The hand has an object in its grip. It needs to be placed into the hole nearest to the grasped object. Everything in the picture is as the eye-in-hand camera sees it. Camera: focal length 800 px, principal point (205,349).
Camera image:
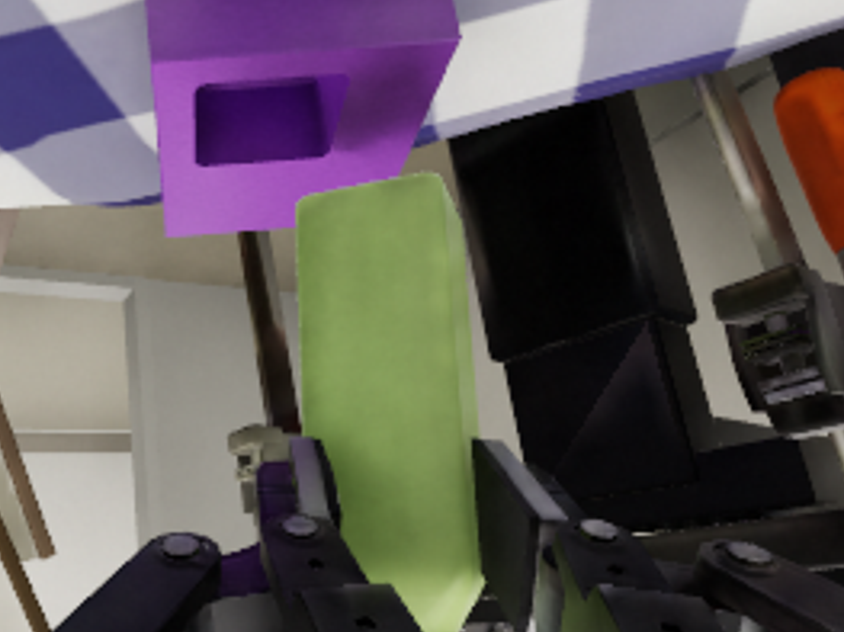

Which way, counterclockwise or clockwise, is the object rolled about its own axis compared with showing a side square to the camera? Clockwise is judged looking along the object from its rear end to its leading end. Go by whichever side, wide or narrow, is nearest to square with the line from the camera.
Counterclockwise
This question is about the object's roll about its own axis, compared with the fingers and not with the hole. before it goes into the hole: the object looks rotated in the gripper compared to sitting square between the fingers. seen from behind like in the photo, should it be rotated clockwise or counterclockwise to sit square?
clockwise
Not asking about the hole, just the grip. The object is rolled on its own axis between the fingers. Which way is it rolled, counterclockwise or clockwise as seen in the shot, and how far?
Counterclockwise, 24°
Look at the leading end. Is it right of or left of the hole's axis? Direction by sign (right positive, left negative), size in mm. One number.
23
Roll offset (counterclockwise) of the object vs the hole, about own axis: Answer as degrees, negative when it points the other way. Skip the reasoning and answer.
27
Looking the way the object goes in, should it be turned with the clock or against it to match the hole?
With it
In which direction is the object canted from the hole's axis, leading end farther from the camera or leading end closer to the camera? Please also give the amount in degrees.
Closer, 4°
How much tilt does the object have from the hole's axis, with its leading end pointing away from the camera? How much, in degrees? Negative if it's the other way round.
-4
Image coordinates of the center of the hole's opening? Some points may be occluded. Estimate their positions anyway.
(266,124)
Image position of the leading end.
(380,205)
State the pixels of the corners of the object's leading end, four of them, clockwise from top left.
(293,193), (437,165), (460,216), (334,237)
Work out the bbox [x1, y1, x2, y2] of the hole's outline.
[193, 73, 352, 167]
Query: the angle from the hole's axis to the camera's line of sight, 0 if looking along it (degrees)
57°
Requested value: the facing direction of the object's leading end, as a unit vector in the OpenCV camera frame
[-0.01, -0.98, 0.22]
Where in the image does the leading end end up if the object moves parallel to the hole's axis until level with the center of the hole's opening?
(364,114)
